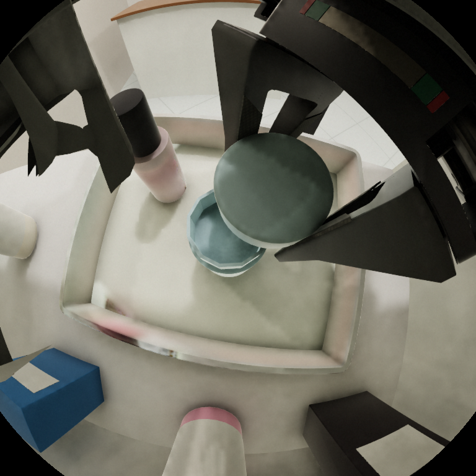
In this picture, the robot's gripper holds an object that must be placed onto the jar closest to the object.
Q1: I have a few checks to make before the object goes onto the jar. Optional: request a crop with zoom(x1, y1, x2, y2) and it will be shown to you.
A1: zoom(90, 120, 330, 360)
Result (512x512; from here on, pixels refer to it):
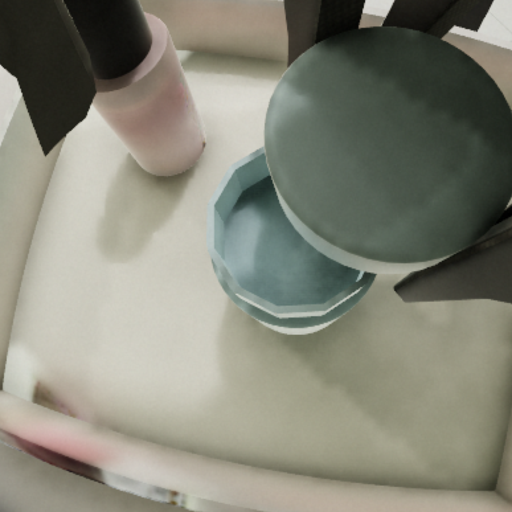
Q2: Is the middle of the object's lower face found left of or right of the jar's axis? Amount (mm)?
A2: Right, 13.6 mm
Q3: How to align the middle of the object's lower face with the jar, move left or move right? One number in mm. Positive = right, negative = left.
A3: -13.6
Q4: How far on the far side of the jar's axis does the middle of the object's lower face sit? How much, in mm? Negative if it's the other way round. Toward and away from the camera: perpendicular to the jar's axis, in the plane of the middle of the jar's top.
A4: +13.4
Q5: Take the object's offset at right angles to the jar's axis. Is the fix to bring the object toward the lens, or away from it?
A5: Toward the lens, 13.4 mm.
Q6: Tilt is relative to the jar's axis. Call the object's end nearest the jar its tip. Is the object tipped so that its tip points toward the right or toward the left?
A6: Its tip points toward the right.
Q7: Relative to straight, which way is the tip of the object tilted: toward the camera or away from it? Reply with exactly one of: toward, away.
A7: away
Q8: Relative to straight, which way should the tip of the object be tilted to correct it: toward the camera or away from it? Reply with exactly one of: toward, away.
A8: toward
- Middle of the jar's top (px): x=295, y=222
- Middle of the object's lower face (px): x=384, y=164
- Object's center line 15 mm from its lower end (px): x=398, y=129
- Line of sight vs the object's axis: 23°
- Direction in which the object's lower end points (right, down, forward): [0.01, 0.17, 0.99]
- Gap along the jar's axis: 7.7 mm
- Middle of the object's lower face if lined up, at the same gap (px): x=295, y=210
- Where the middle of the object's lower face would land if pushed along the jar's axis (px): x=377, y=179
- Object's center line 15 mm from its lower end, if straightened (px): x=402, y=125
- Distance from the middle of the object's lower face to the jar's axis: 19.1 mm
